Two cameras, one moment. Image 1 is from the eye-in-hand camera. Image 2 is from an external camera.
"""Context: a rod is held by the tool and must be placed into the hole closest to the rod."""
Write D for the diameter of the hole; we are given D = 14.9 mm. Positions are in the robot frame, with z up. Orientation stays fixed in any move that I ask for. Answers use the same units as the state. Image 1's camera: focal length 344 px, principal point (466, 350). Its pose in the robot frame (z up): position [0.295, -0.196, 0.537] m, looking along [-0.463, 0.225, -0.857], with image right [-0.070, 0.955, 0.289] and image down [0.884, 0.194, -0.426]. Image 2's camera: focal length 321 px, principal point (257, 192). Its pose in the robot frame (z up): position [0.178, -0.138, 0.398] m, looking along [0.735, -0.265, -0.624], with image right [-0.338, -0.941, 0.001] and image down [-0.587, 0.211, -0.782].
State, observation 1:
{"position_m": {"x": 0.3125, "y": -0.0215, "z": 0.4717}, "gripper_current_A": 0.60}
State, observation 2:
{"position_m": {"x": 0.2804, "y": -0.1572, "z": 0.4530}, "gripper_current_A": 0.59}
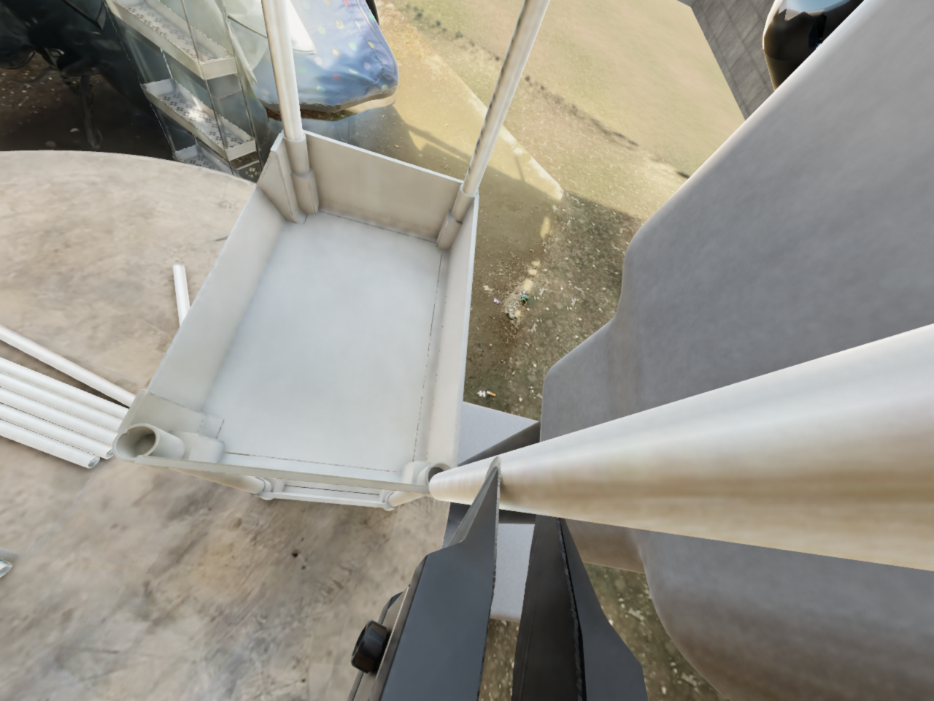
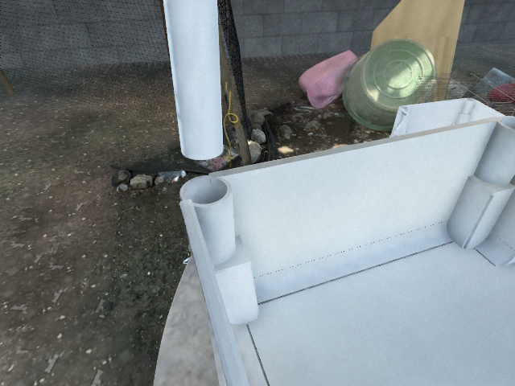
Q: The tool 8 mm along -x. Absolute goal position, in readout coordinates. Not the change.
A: {"x": 0.2724, "y": -0.1572, "z": 0.4530}
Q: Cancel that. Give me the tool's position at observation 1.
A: {"x": 0.3125, "y": -0.0215, "z": 0.4717}
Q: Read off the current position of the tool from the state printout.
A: {"x": 0.2804, "y": -0.1572, "z": 0.4530}
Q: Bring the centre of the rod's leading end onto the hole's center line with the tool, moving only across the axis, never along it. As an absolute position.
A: {"x": 0.2740, "y": -0.1557, "z": 0.4530}
